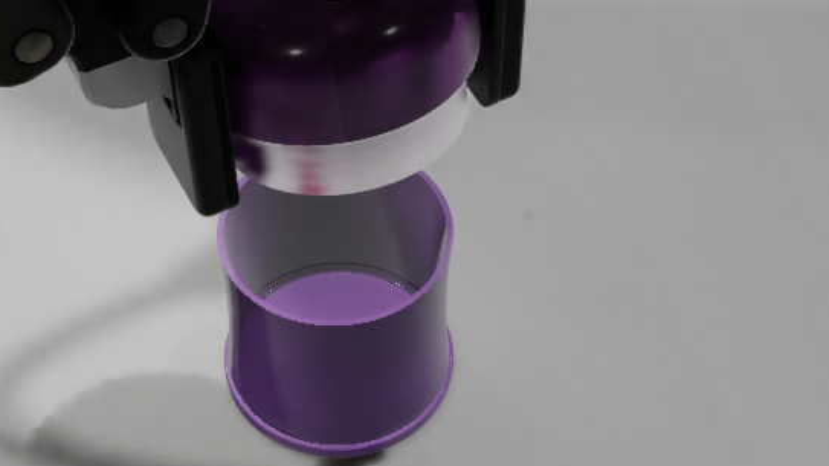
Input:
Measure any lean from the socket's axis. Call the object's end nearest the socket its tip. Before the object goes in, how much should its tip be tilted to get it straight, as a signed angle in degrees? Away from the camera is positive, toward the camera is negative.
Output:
+11°

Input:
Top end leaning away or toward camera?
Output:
away

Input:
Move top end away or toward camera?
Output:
toward

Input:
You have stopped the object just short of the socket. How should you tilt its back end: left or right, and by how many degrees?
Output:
Right, 7°

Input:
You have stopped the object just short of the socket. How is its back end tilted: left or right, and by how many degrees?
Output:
Left, 7°

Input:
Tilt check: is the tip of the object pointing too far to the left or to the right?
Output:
right

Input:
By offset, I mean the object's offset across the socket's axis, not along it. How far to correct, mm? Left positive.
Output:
1.9 mm

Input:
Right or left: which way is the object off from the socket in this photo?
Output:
It's off to the right.

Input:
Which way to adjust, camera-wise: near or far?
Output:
Far.

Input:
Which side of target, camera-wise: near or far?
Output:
Near.
